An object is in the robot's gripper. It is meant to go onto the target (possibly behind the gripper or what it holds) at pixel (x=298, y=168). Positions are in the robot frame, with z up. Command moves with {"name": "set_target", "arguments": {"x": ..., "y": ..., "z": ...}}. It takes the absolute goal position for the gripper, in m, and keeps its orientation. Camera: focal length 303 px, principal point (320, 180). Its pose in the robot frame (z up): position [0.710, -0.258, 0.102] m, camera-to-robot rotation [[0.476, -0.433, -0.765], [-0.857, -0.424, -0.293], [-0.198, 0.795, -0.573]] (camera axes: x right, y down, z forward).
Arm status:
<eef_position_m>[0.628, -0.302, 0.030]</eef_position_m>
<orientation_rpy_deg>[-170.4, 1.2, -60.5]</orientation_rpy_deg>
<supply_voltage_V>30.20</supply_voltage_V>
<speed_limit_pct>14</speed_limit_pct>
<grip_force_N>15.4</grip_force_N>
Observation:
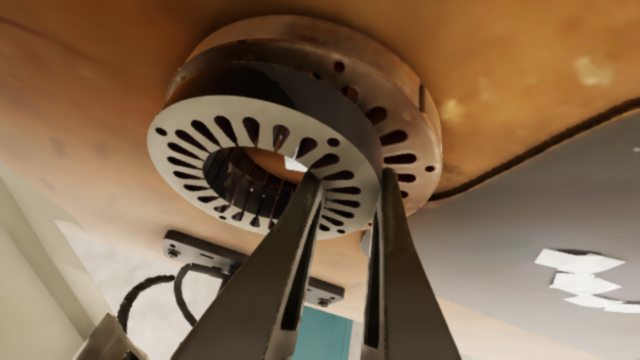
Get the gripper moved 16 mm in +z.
{"name": "set_target", "arguments": {"x": 0.628, "y": -0.302, "z": 0.046}}

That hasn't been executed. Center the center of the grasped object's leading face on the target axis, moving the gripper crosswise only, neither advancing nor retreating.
{"name": "set_target", "arguments": {"x": 0.614, "y": -0.317, "z": 0.030}}
